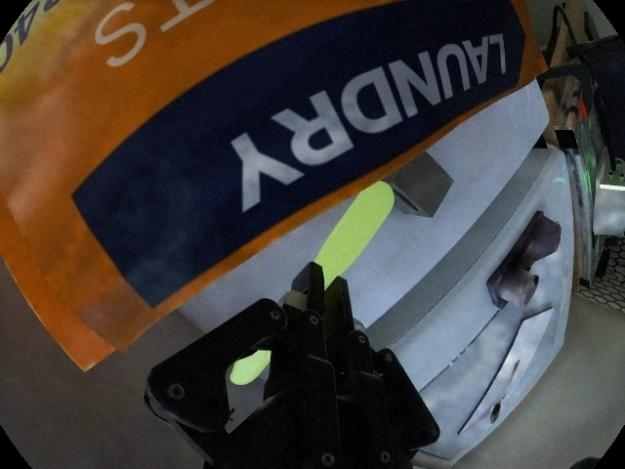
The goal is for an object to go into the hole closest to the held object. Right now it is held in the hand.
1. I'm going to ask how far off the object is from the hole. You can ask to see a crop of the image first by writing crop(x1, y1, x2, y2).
crop(280, 100, 490, 310)
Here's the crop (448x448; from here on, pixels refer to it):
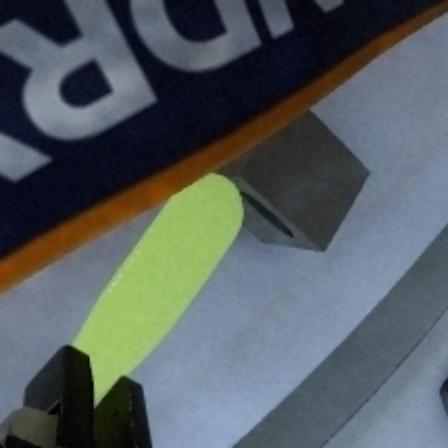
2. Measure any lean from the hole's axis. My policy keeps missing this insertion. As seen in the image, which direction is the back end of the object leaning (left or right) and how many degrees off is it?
Left, 2 degrees
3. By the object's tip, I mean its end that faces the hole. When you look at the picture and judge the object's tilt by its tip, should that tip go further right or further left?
The tip should go further left.
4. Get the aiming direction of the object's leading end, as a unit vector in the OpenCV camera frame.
[0.59, -0.80, -0.11]
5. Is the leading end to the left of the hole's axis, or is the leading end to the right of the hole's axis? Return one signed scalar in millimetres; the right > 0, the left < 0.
-14.4
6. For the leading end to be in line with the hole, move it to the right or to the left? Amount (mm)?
14.4 mm right
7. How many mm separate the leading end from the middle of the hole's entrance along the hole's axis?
2.4 mm
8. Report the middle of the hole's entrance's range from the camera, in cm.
16.6 cm
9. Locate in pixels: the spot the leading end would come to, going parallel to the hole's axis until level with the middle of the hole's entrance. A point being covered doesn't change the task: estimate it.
[234, 174]
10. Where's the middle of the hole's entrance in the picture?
[267, 214]
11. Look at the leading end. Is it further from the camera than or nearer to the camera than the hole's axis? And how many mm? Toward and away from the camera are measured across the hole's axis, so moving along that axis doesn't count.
Unclear from this view: somewhere between 19.0 mm nearer and 9.0 mm nearer. A closer look or another angle would help.
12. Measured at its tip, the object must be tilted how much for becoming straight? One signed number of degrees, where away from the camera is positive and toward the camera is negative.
+4°
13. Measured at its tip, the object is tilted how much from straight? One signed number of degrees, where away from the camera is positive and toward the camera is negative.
-4°
